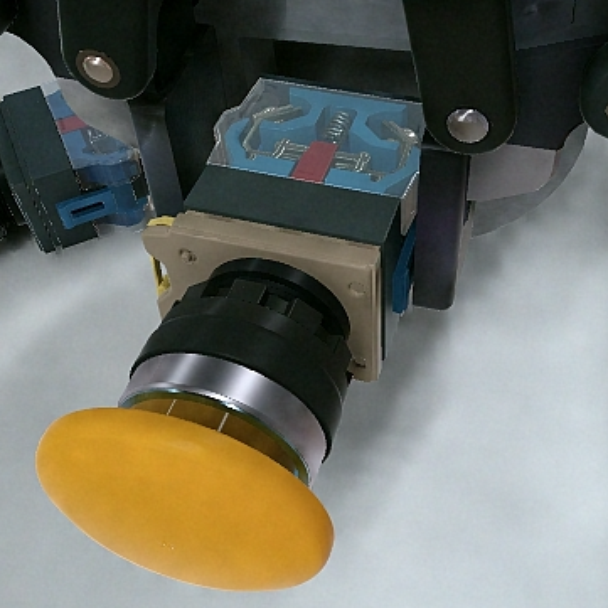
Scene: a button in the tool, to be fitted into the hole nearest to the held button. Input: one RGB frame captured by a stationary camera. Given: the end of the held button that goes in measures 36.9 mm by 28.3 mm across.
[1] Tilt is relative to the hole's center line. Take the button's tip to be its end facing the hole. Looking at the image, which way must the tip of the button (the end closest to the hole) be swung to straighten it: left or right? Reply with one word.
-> left

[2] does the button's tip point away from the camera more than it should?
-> yes

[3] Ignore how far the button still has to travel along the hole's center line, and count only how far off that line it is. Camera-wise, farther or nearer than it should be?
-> Farther

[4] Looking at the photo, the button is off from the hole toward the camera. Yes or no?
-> No

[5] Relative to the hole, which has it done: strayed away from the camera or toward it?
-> away

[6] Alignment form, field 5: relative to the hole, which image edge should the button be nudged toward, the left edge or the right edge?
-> Left edge
